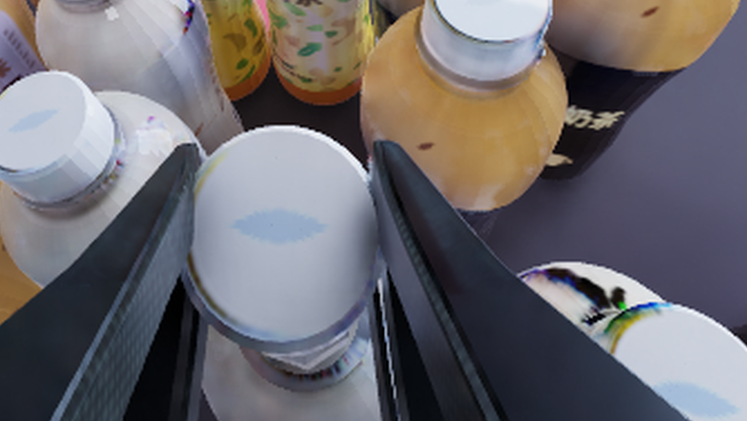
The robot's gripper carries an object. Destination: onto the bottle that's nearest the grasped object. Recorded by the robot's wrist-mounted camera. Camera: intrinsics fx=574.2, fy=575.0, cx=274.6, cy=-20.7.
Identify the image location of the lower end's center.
[286, 247]

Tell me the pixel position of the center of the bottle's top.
[298, 290]

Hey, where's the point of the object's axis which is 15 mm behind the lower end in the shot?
[280, 230]

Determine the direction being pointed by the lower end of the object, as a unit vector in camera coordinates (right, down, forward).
[0.07, 0.55, 0.83]

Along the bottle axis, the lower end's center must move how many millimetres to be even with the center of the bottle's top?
Hard to tell when looking along the axis: about 23 to 37 mm. A look from the side would settle it.

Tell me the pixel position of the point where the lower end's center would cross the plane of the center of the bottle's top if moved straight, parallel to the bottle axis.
[295, 283]

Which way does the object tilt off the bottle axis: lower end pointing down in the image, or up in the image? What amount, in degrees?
Up, 4°

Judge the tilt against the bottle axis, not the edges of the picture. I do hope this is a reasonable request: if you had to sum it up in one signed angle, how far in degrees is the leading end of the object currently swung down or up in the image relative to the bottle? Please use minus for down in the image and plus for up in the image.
+4°

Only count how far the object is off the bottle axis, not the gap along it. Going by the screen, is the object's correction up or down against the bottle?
The correction is down on the screen.

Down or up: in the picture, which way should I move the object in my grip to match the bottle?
down
